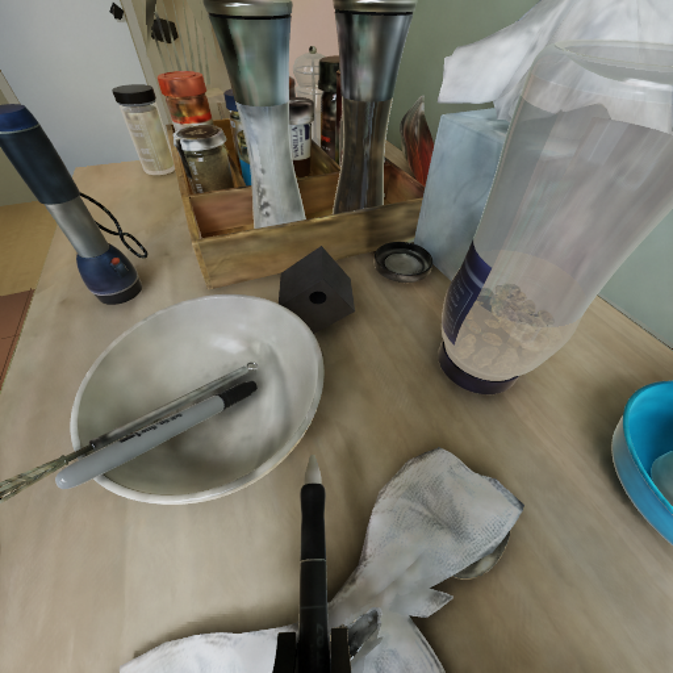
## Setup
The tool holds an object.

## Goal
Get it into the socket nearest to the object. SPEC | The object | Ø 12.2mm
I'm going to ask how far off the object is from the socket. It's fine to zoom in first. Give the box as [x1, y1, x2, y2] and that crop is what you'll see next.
[150, 200, 490, 540]
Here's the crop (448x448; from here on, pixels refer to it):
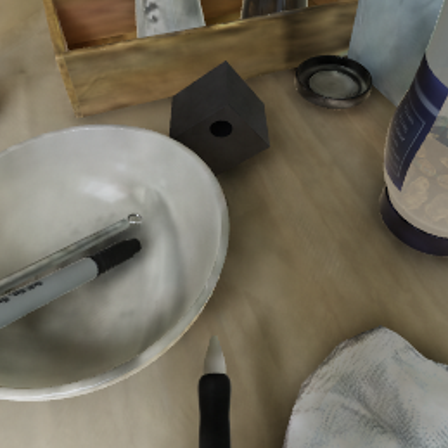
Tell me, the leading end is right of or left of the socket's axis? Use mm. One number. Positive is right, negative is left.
-5.6
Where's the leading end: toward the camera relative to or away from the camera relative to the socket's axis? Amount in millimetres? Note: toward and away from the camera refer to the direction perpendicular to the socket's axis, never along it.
2.8 mm toward
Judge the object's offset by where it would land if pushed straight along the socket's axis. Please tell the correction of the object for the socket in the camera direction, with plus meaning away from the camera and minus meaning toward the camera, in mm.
+2.8 mm
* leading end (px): x=214, y=336
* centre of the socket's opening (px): x=221, y=129
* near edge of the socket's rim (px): x=221, y=120
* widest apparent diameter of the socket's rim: 23 px
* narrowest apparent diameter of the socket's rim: 17 px
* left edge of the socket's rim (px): x=209, y=129
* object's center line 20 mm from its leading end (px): x=214, y=391
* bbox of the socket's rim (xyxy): [209, 120, 232, 137]
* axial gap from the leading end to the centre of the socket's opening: 125.4 mm
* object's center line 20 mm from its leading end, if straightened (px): x=214, y=391
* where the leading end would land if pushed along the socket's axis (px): x=211, y=125
